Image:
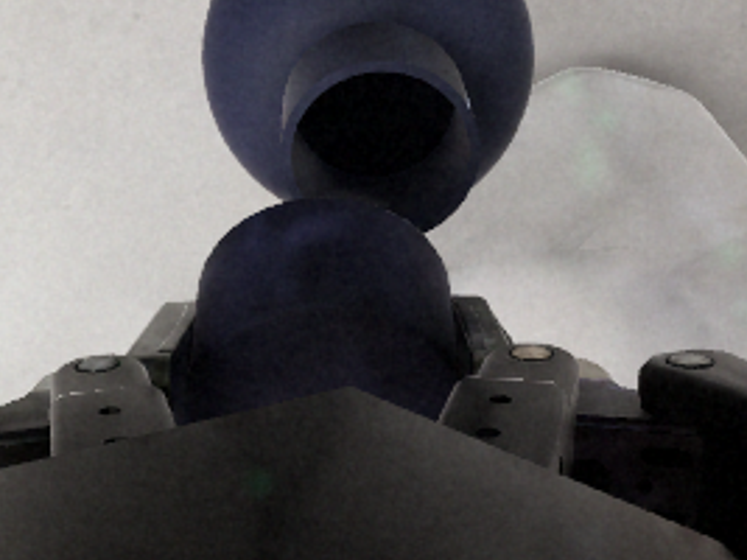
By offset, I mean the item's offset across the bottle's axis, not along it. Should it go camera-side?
Yes.
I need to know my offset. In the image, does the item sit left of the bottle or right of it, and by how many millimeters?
Left of it, 11.5 mm
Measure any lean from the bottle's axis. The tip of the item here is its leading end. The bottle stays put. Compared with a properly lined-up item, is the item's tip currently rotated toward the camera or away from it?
The tip is rotated 8.0° toward the camera.
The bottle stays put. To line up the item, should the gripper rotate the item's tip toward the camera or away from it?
Rotate the tip 8.0° away from the camera.
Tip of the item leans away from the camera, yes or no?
No
